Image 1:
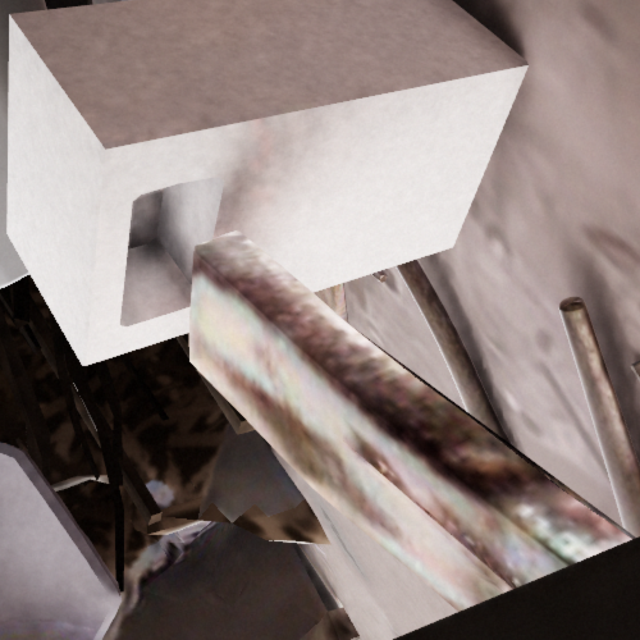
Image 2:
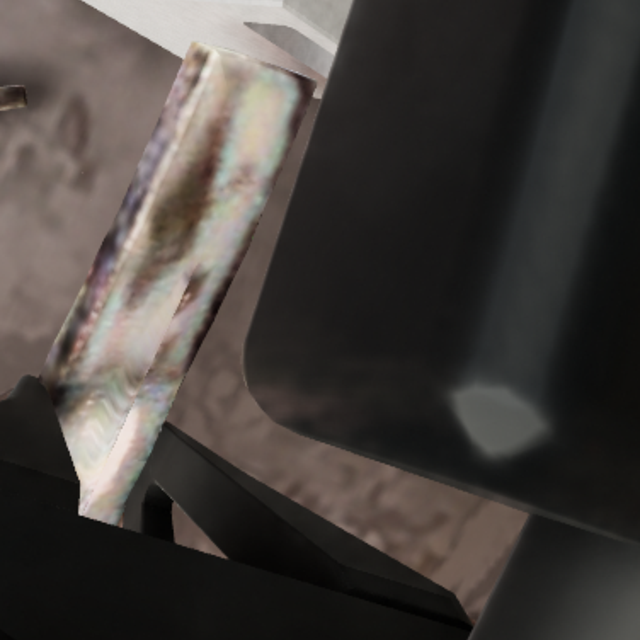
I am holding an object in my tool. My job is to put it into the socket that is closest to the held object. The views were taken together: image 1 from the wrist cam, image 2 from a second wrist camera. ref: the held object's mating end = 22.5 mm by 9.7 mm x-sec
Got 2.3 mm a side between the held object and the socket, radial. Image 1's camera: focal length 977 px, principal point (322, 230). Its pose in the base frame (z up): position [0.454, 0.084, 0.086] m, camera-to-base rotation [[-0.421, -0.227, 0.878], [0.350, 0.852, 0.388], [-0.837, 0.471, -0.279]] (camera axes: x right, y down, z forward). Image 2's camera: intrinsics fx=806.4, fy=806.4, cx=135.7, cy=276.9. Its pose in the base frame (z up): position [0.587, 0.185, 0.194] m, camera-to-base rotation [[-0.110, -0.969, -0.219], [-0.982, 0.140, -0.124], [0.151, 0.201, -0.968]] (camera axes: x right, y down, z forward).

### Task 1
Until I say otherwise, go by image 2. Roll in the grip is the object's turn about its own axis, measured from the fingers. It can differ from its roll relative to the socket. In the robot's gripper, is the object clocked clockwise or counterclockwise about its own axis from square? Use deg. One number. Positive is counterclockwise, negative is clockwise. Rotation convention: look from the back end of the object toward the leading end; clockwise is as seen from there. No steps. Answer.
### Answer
-20.8
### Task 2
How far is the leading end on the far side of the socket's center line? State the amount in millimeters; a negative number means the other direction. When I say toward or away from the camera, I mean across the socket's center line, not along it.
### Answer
0
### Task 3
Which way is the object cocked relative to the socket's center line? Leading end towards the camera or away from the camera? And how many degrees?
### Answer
11.2° towards
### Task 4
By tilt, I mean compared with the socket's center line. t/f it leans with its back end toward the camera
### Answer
false
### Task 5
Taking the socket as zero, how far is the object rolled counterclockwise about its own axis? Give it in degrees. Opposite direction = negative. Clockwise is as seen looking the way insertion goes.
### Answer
-0.8
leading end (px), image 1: (208, 291)
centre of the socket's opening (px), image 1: (170, 253)
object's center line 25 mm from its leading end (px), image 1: (318, 386)
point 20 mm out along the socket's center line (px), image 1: (237, 349)
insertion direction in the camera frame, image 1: [-0.54, -0.64, 0.55]
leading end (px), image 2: (260, 56)
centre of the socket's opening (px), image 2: (321, 62)
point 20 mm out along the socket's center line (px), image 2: (267, 175)
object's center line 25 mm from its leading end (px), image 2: (199, 195)
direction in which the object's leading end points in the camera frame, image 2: [0.37, -0.87, -0.31]
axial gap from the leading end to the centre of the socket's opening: 3 mm
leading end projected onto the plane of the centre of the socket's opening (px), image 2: (268, 38)
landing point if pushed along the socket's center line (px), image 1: (199, 278)
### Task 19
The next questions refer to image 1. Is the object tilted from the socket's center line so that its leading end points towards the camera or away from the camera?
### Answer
away
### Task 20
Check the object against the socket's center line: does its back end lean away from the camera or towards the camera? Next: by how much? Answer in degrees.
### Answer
2.2° towards
